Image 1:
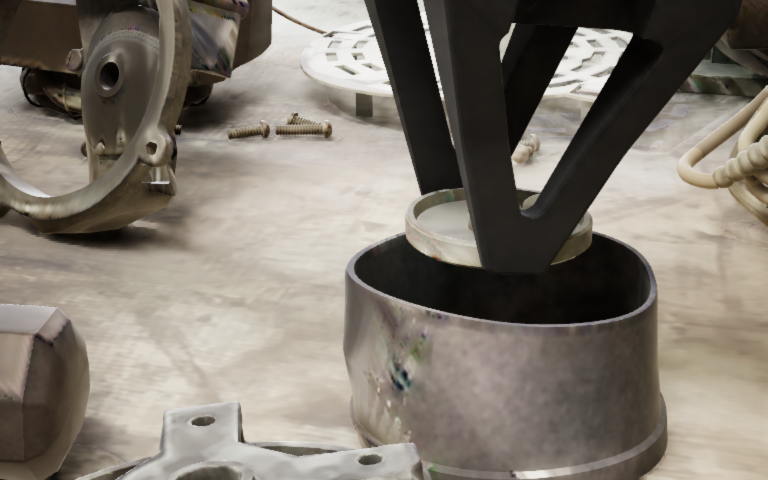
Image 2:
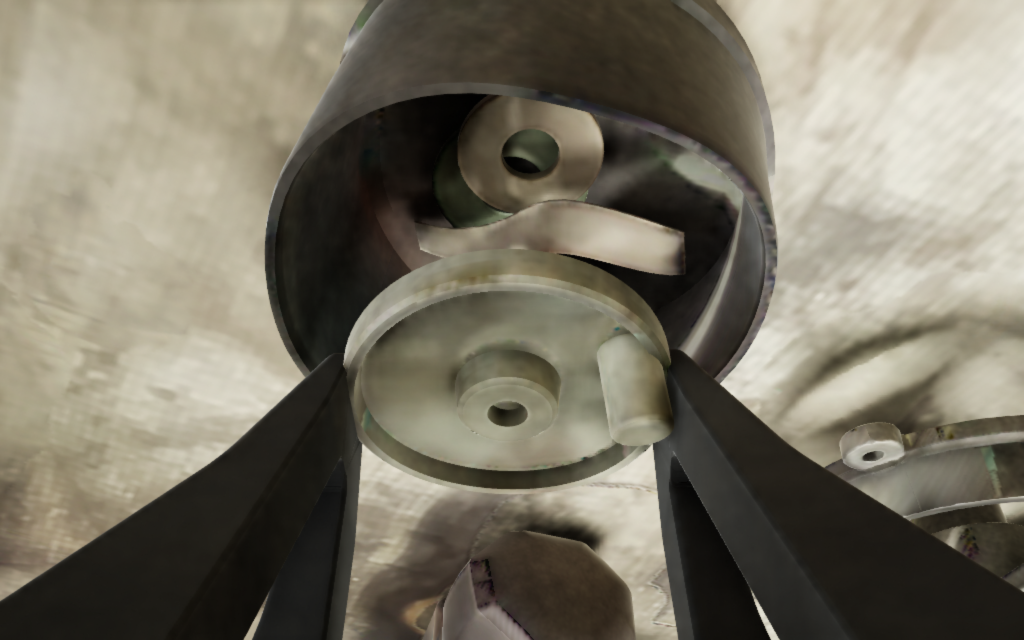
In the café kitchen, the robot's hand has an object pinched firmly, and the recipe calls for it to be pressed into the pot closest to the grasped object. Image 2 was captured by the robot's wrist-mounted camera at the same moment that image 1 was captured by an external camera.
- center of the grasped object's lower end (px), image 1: (495, 238)
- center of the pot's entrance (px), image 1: (505, 268)
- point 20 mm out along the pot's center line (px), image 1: (511, 187)
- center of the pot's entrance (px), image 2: (509, 316)
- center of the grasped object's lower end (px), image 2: (506, 369)
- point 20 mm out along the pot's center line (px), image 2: (510, 425)
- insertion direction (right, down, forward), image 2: [-0.01, -0.68, 0.74]
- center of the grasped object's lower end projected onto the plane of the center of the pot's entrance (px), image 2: (506, 331)
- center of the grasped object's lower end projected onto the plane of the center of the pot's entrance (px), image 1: (493, 268)
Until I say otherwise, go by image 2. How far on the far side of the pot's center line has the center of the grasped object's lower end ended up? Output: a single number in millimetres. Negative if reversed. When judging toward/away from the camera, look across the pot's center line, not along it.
2.9
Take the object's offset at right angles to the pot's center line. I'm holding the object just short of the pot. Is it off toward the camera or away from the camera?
It's off away from the camera.
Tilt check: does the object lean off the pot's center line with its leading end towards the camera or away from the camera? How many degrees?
towards, 2 degrees
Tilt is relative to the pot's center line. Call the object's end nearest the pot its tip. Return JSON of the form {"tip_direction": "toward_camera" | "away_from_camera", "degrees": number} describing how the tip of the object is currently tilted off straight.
{"tip_direction": "toward_camera", "degrees": 2}
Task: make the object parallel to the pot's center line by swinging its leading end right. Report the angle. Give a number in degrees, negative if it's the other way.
-1
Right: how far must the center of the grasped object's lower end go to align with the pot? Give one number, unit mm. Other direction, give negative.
0.4
